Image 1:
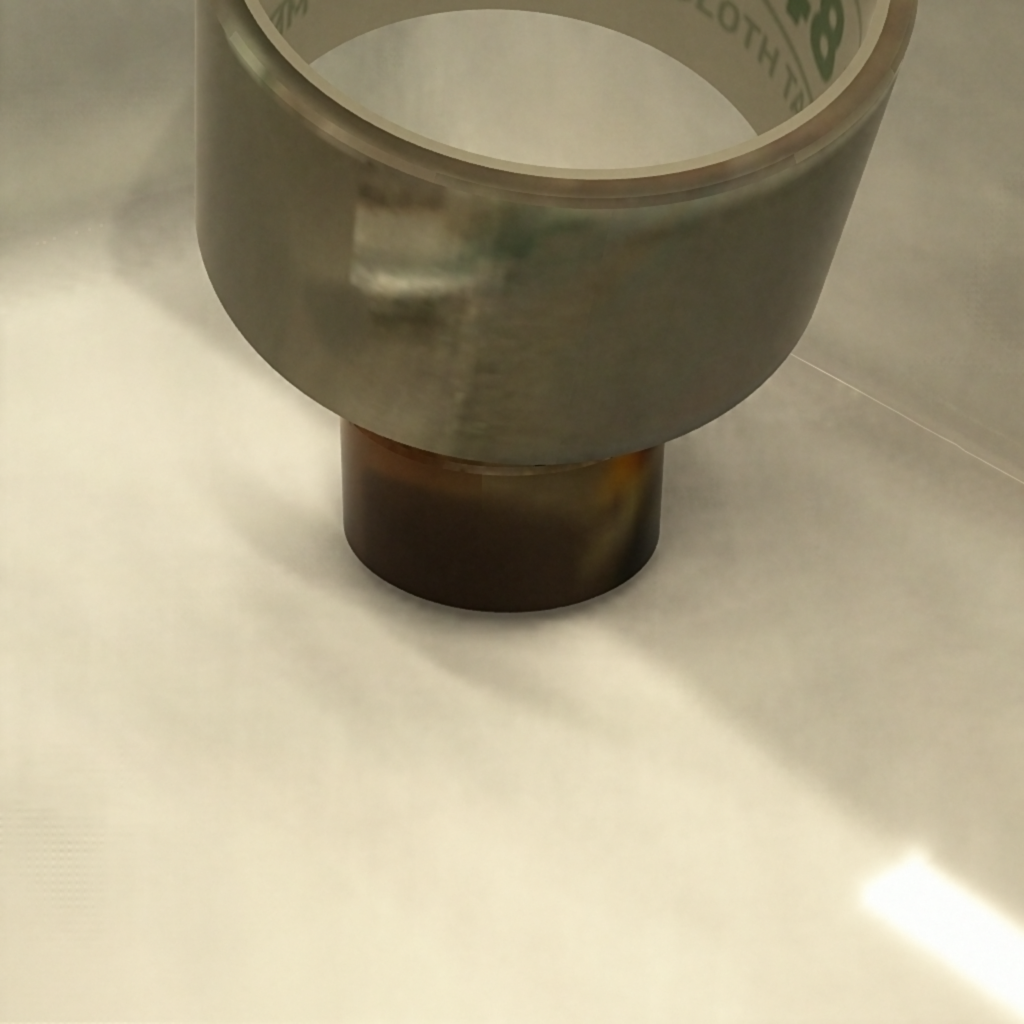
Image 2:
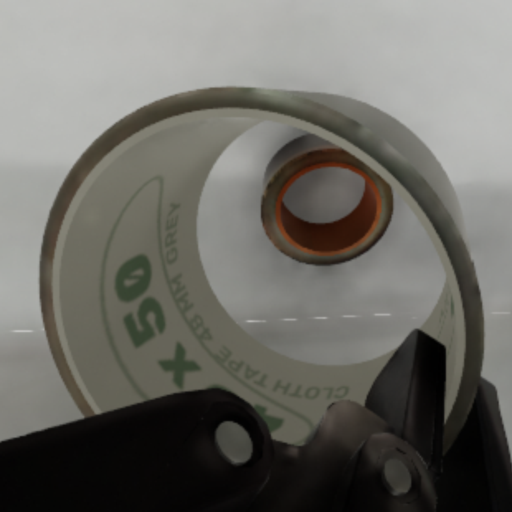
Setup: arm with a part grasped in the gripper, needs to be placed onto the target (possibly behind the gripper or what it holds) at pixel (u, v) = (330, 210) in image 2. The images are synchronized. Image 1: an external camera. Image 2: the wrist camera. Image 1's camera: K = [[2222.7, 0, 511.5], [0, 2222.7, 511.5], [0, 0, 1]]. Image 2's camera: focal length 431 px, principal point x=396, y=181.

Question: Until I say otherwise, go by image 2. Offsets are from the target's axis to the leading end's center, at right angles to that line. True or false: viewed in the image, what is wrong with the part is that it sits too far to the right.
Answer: False
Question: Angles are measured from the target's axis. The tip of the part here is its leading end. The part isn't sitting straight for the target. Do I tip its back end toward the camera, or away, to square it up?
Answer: Away
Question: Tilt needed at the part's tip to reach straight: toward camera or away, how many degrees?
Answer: Toward, 15°
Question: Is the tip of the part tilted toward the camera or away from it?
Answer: away
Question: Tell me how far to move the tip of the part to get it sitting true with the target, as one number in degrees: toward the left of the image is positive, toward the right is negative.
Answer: 18°
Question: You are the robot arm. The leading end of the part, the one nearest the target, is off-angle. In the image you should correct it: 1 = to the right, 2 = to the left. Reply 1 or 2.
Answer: 2
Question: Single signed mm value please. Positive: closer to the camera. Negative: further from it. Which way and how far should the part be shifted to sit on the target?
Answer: -5.0
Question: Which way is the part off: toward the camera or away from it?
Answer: Toward the camera, 5.0 mm.
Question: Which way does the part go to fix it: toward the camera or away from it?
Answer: Away from the camera, 5.0 mm.
